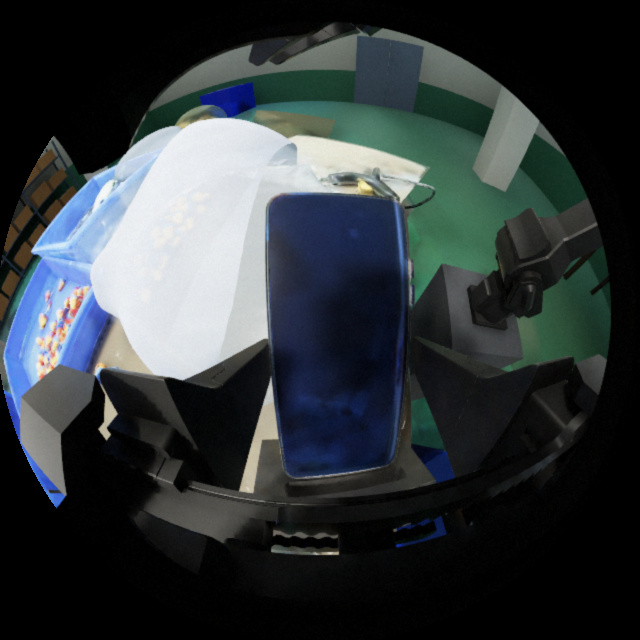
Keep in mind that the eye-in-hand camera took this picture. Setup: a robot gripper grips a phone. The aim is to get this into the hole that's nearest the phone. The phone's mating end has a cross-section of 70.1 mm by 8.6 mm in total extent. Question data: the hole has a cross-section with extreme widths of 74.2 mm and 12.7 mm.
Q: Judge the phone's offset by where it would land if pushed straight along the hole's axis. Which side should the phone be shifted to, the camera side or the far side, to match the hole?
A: The camera side, 9.5 mm.
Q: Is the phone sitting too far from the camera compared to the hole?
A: Yes
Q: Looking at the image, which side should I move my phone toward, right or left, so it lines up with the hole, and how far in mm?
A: Right, 3.8 mm
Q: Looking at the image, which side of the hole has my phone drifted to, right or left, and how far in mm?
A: Left, 3.8 mm
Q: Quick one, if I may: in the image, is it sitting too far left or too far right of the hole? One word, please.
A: left
